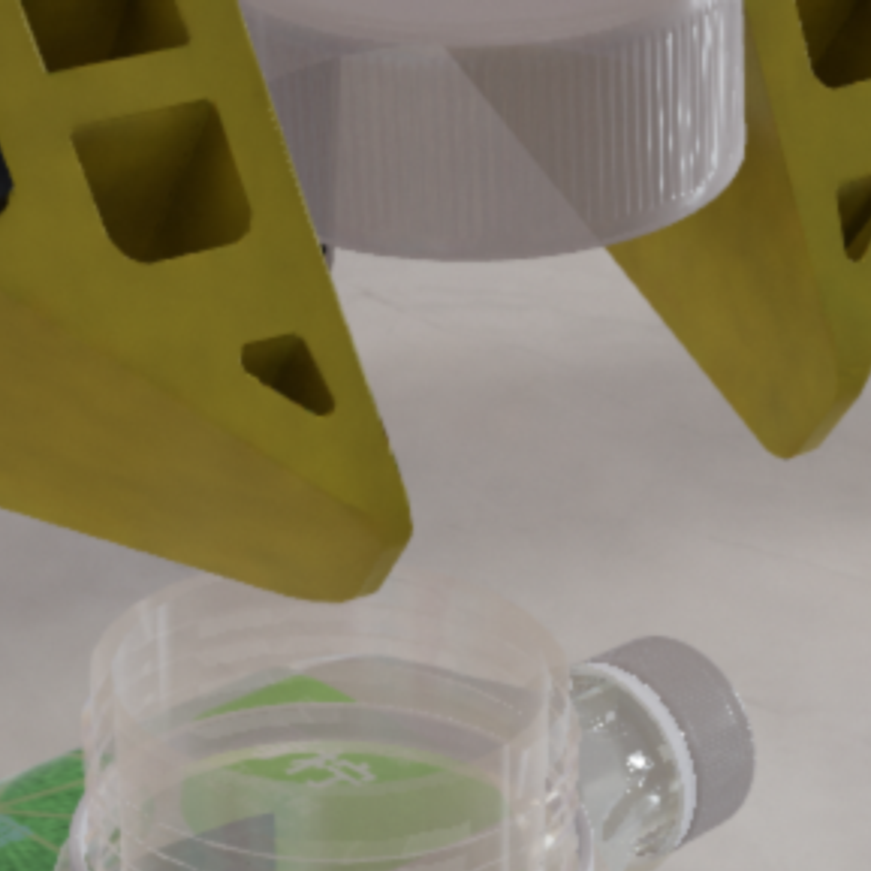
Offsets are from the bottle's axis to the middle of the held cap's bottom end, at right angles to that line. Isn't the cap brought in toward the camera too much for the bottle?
No
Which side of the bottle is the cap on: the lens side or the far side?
the far side
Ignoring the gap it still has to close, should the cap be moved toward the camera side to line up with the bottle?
Yes
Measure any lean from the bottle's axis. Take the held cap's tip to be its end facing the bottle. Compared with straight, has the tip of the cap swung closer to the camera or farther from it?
farther
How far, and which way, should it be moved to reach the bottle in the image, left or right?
10.1 mm left
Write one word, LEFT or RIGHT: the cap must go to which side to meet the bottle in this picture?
LEFT
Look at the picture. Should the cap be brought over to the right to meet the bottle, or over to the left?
left
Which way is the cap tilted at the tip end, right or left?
Right
